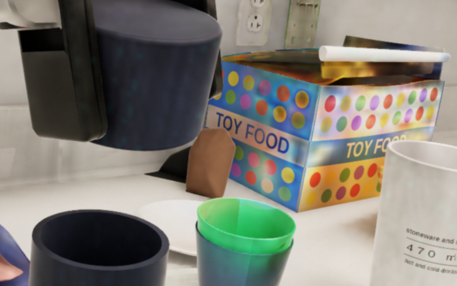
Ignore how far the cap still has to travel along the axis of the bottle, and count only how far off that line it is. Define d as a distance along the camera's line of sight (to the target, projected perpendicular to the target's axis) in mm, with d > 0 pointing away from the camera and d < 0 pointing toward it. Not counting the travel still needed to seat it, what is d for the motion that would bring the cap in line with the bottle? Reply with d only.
-8
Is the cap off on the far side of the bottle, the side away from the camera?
Yes
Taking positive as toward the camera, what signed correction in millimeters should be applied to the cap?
+8 mm
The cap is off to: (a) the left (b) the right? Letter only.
b
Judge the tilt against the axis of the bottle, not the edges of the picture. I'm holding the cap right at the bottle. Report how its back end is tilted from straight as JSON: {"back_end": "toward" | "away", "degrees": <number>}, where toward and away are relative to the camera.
{"back_end": "toward", "degrees": 11}
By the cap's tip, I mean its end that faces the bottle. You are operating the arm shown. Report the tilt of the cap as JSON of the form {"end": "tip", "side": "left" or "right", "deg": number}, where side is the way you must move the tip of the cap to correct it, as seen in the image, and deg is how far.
{"end": "tip", "side": "right", "deg": 3}
